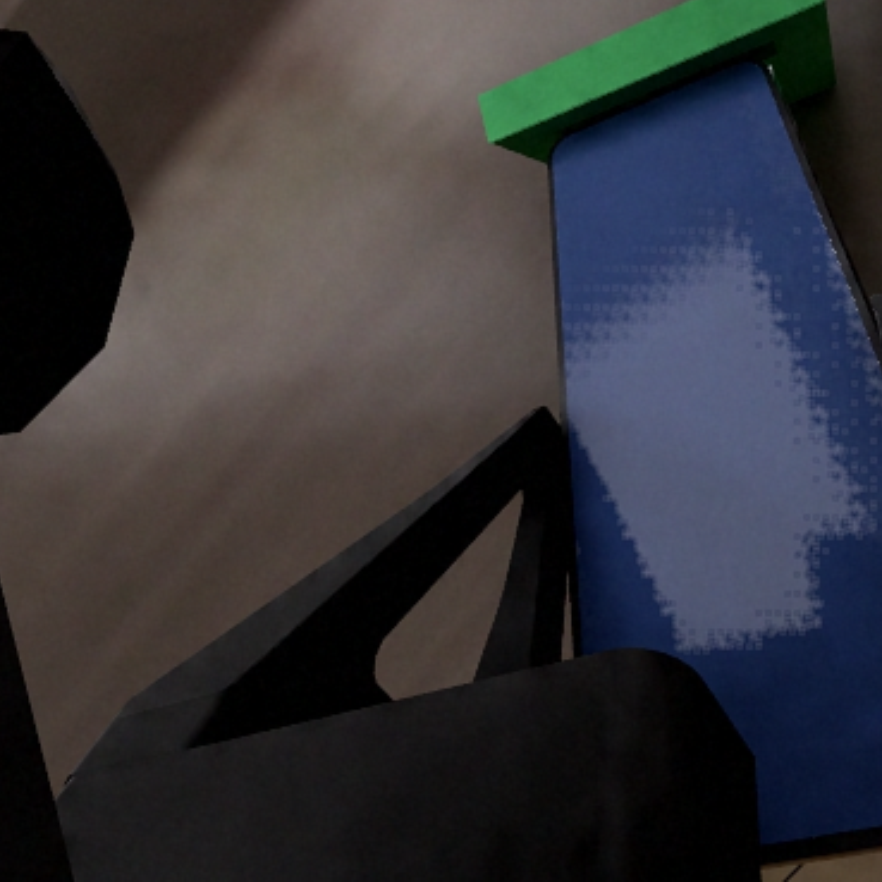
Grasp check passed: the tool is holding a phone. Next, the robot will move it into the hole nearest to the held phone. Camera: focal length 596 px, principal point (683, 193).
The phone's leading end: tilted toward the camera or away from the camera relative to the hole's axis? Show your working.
If it were straight, the phone would be seen about 68° from end-on
It's seen about 44° from end-on
Its tail end leans 68 - 44 = 24° toward the camera, so its leading end points away from the camera
=> Away

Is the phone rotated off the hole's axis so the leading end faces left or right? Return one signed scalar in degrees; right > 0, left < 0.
+3

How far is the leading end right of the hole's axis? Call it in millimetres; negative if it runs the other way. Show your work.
Leading end at (655, 102), hole at (664, 93)
Gap along the axis ≈ 1.7 mm
Pushed straight in, it lands at (653, 97)
Its miss has a component of 12.0 px left
Scale that way ≈ 3.19 px/mm
Offset = 12.0 / 3.19 = 3.8 mm
=> -3.8
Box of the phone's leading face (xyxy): [561, 55, 754, 144]
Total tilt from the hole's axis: 24°
